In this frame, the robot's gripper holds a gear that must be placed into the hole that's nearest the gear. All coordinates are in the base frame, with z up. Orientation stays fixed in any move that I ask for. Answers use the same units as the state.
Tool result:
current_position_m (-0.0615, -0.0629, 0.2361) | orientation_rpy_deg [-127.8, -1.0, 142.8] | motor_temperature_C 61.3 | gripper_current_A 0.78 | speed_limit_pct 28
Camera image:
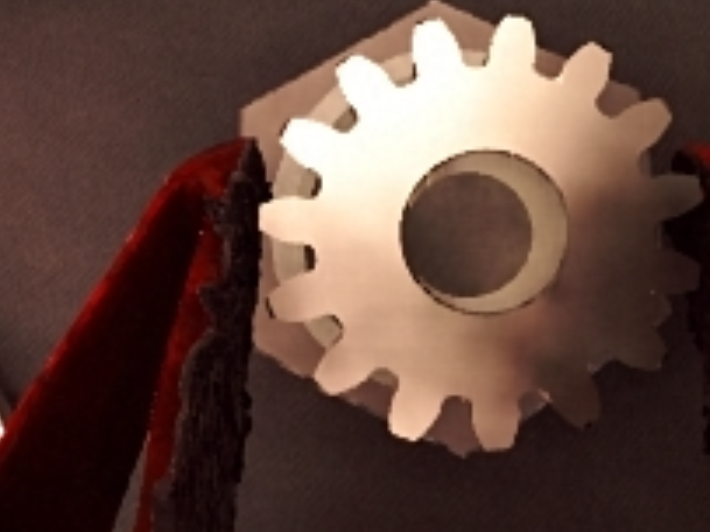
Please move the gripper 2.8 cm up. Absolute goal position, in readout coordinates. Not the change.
(-0.0615, -0.0629, 0.2641)
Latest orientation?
[-127.8, -1.0, 142.8]
